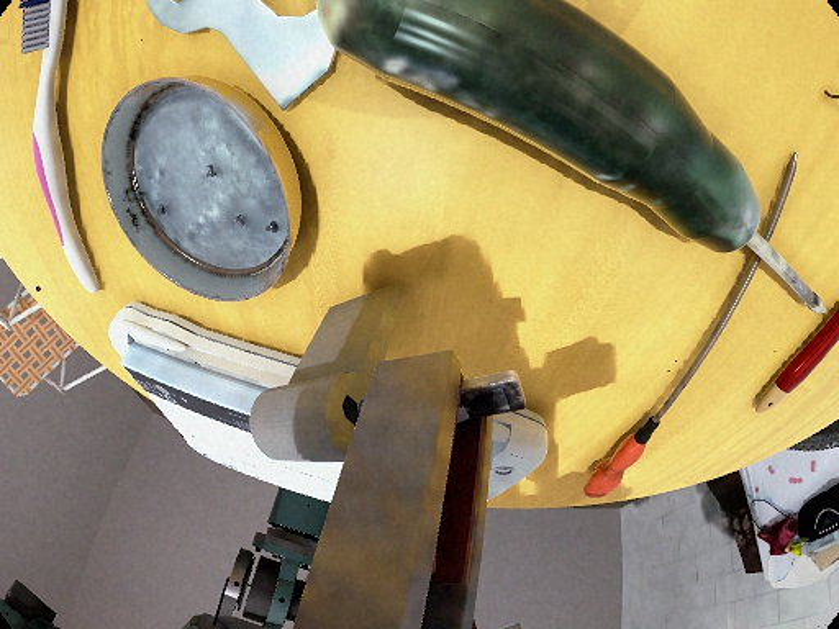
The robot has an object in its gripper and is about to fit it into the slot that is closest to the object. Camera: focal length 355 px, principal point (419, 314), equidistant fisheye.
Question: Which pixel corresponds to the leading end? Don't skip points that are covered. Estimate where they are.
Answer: (368, 416)
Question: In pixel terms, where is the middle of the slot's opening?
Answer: (358, 416)
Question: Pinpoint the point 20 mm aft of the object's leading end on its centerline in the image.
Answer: (444, 405)
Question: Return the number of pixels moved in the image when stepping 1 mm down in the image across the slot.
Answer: 3.7
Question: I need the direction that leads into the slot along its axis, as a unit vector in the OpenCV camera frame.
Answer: [-0.86, 0.25, 0.45]
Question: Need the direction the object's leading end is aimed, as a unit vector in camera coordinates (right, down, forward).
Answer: [-0.90, 0.25, 0.37]
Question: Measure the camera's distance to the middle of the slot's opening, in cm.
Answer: 9.5 cm
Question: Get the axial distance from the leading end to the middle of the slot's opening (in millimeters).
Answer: 6.7
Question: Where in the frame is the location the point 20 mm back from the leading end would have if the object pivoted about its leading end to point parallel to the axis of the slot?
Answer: (441, 406)
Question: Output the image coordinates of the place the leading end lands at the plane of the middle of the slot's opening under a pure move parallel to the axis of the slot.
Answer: (347, 418)
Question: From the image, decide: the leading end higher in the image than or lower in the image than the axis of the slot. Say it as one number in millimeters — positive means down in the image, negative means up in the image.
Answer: 0.3
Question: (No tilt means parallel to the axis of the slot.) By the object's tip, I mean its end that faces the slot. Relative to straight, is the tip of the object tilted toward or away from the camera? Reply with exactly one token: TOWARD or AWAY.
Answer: TOWARD
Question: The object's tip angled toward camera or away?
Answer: toward
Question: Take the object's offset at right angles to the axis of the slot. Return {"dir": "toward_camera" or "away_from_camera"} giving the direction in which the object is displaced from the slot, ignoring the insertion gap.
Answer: {"dir": "toward_camera"}
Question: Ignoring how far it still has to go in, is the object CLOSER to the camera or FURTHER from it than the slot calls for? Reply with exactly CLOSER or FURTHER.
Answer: CLOSER
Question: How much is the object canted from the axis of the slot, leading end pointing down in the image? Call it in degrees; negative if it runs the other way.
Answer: 0
